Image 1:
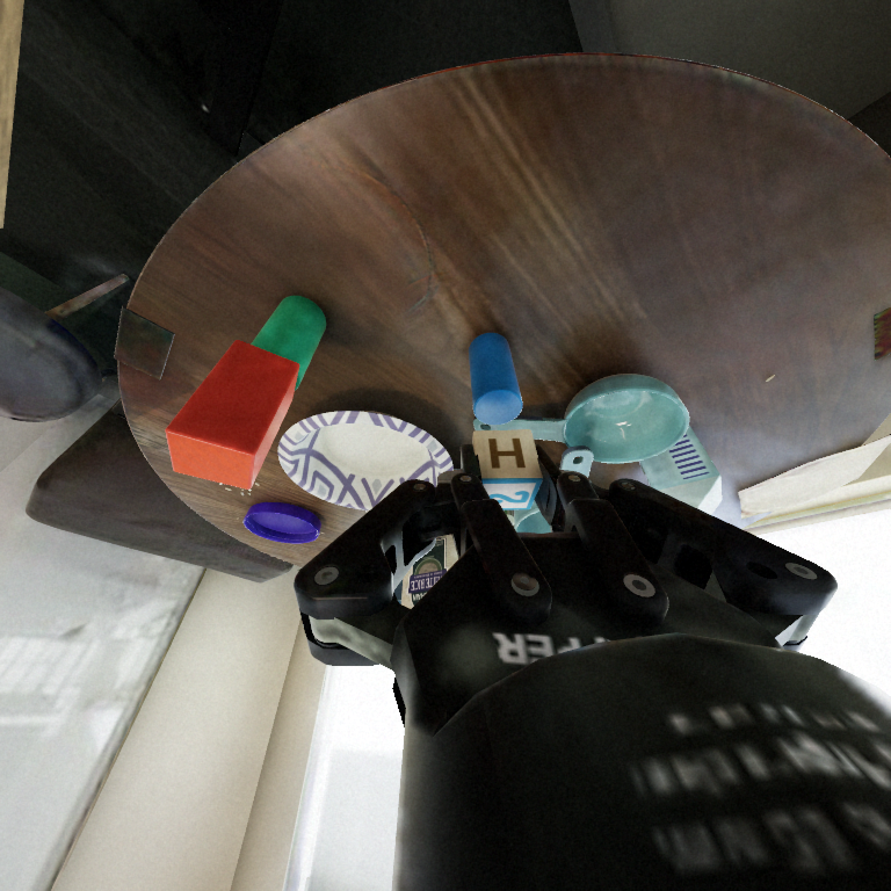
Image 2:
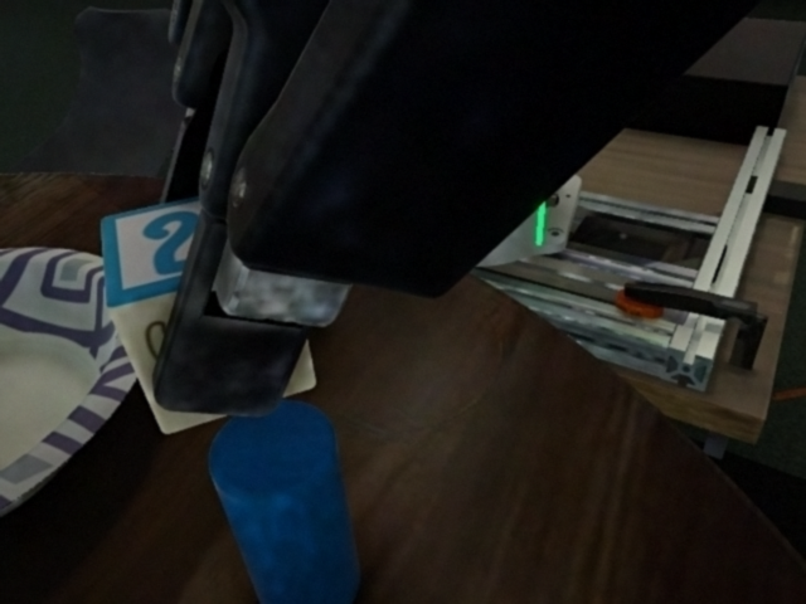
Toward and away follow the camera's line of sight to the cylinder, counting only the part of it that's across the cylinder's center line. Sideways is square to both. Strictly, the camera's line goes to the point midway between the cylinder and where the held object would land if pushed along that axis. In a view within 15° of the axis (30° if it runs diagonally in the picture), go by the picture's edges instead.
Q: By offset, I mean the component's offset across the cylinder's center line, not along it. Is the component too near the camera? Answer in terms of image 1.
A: No
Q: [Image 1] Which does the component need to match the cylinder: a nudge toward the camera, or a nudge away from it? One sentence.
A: It needs a nudge toward the camera.
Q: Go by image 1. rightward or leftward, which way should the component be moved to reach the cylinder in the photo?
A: rightward
